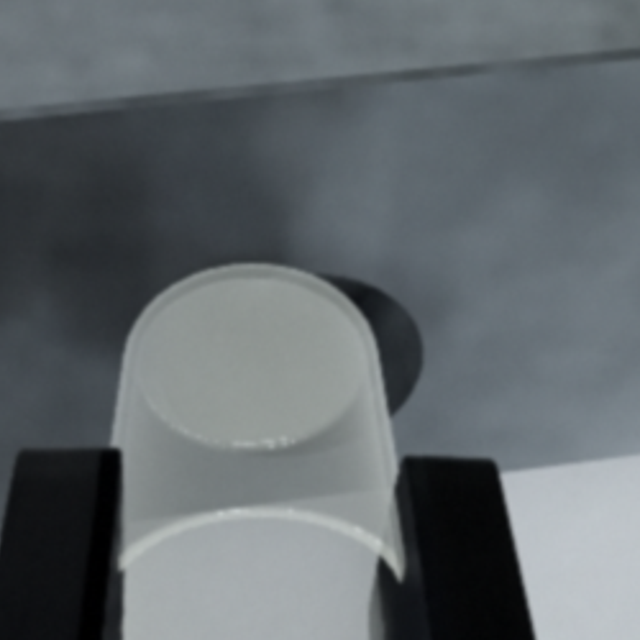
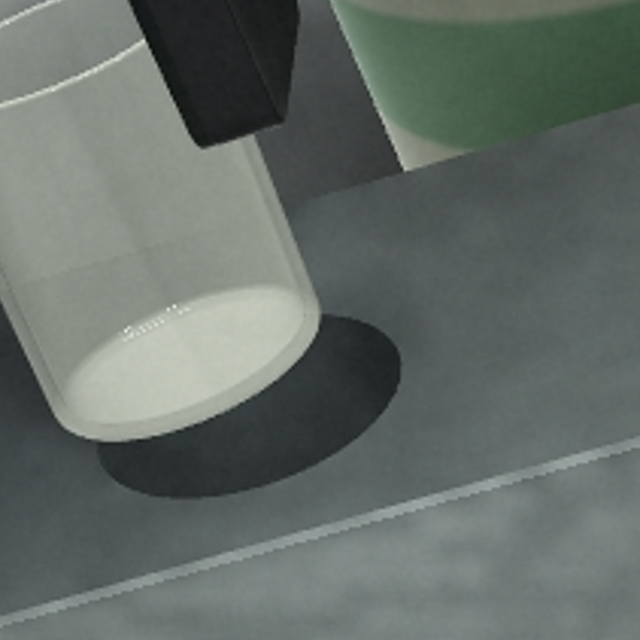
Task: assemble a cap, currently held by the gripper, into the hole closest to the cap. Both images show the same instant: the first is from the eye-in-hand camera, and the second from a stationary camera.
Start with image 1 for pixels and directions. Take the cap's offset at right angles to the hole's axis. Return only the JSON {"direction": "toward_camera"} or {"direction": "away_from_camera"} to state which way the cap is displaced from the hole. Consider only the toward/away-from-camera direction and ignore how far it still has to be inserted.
{"direction": "toward_camera"}

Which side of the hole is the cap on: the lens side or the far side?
the lens side

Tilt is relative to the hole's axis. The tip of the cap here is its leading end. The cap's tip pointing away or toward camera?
away

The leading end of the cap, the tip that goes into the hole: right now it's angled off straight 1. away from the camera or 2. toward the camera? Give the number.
1

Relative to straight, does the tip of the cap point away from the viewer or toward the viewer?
away

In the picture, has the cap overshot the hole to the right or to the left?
It has overshot to the left.

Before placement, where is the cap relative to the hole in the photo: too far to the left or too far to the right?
It's too far to the left.

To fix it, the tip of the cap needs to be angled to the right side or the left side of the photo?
It needs to be angled to the left side.
